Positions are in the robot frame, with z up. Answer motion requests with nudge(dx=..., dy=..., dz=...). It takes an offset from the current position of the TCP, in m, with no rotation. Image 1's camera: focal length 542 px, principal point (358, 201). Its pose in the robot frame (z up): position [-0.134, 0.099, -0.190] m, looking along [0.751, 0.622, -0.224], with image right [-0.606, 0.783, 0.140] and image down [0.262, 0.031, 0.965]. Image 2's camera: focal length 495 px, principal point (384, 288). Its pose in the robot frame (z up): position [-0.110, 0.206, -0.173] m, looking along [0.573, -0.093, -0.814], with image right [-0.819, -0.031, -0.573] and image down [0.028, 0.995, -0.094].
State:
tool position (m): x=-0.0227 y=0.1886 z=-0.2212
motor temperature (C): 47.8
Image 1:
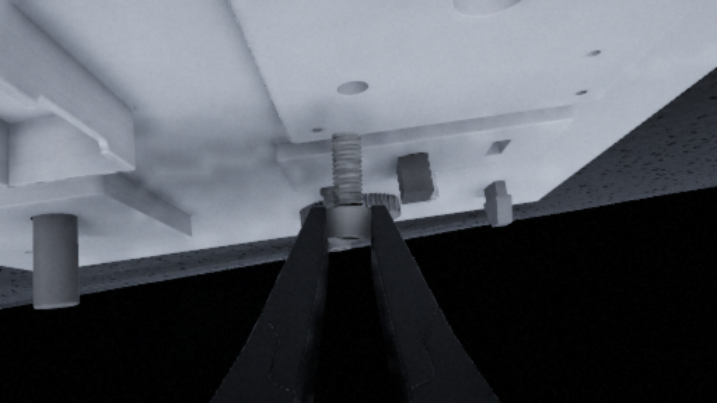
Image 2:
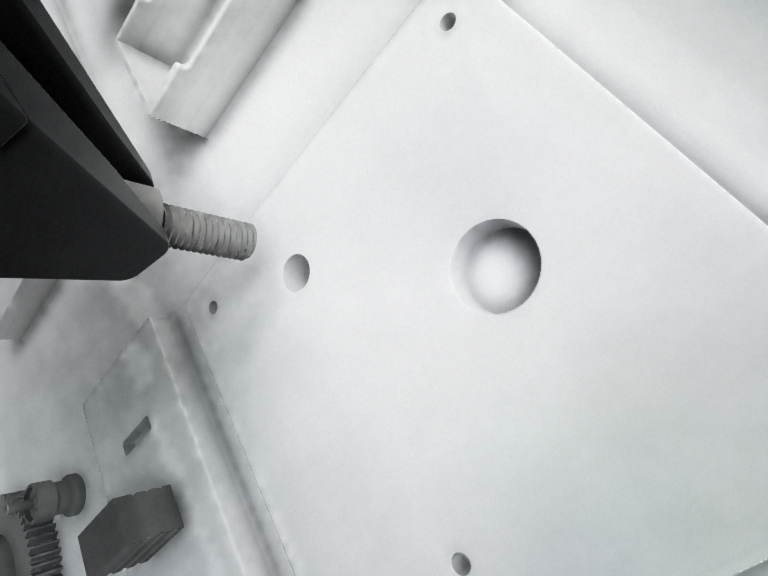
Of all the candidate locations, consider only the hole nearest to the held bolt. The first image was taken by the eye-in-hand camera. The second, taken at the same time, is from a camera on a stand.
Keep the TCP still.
nudge(dx=0.0000, dy=0.0000, dz=0.0000)
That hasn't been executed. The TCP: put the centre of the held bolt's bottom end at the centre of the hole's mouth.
nudge(dx=0.0001, dy=0.0048, dz=-0.0149)
